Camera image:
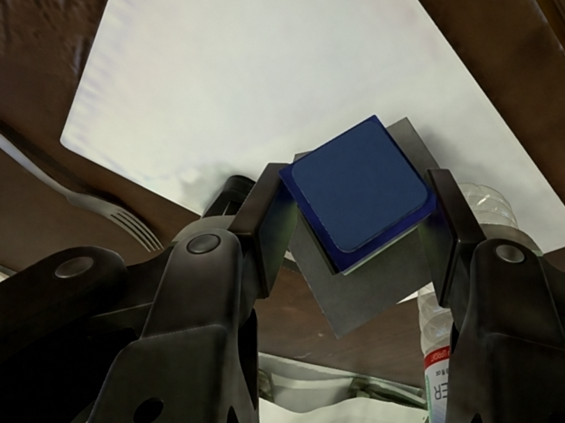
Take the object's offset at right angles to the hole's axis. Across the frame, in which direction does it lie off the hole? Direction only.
right
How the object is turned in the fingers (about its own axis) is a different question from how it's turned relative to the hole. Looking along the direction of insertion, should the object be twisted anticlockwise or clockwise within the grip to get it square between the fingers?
clockwise
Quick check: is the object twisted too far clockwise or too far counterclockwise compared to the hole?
counterclockwise
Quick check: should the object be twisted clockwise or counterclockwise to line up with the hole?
clockwise
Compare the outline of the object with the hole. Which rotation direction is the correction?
Clockwise
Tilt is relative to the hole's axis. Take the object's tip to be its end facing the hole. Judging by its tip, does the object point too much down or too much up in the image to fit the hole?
down
